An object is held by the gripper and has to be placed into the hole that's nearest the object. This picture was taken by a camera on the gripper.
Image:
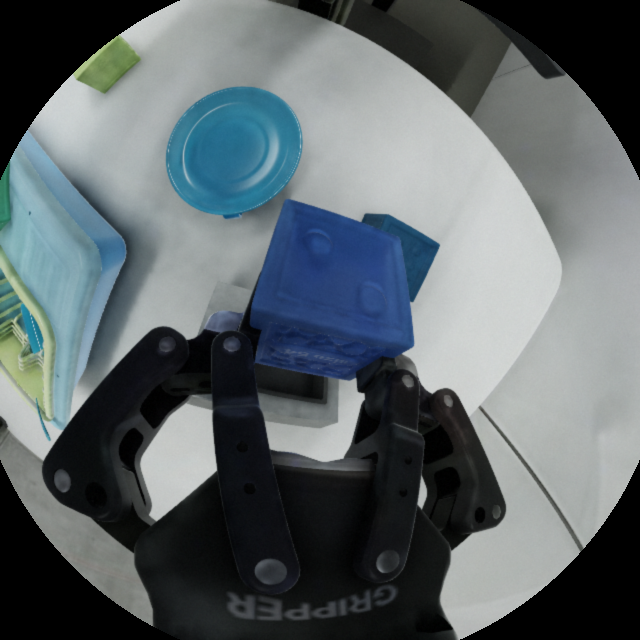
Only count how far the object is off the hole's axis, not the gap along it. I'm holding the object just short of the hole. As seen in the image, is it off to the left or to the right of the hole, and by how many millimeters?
To the left, 1.1 mm
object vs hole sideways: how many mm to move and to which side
1.1 mm, right
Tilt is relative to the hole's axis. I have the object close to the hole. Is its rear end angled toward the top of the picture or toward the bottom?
Bottom
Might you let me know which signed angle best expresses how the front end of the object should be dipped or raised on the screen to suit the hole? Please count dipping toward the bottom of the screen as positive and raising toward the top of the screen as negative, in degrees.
+6°
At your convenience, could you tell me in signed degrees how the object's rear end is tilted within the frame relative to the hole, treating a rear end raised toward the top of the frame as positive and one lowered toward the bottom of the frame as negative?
-6°
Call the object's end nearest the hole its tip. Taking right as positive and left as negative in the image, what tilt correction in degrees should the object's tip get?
-5°
